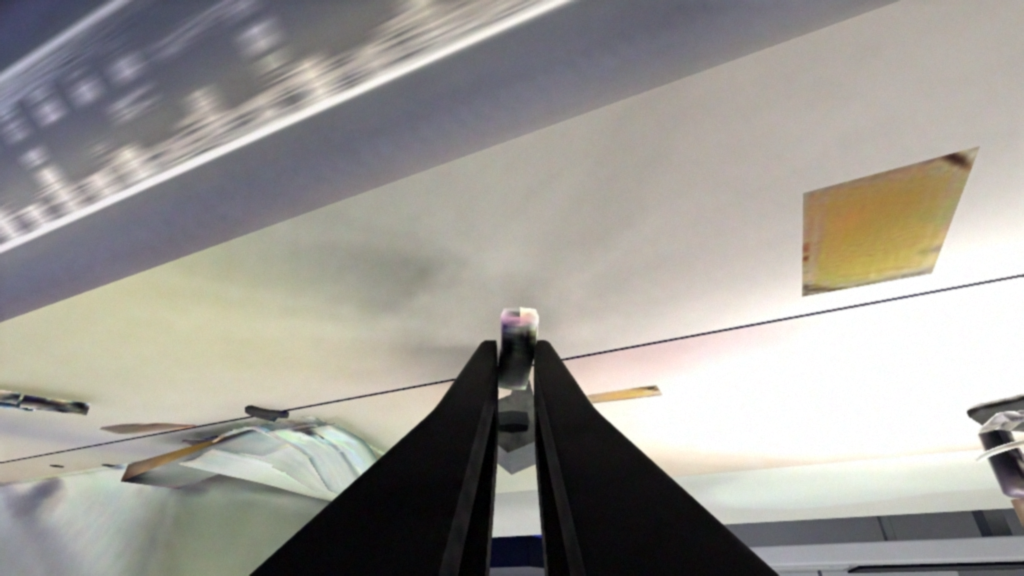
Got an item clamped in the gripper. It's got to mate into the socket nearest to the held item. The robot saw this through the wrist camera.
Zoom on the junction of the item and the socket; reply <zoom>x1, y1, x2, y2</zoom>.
<zoom>420, 310, 620, 510</zoom>
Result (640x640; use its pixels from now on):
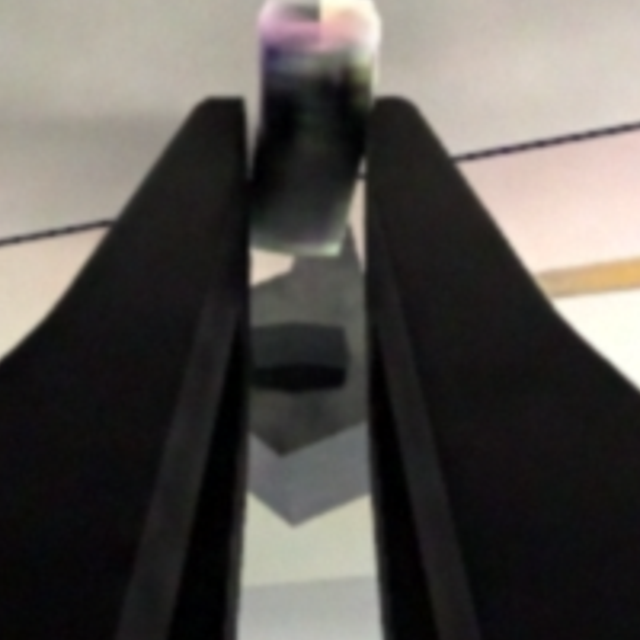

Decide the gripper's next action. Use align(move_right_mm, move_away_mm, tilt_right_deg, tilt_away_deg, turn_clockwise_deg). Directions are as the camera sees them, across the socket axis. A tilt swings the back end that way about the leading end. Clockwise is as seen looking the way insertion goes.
align(-0.9, -6.9, -6, -8, 0)

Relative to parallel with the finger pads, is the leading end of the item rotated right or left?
Left
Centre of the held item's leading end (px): (294, 228)
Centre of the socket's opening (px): (295, 357)
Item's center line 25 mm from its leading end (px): (317, 30)
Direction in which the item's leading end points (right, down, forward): [-0.06, 0.63, 0.77]
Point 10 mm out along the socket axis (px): (290, 316)
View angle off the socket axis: 17°
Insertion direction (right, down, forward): [0.03, 0.51, 0.86]
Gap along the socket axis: 8.9 mm
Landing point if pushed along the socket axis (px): (298, 268)
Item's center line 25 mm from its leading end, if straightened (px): (281, 81)
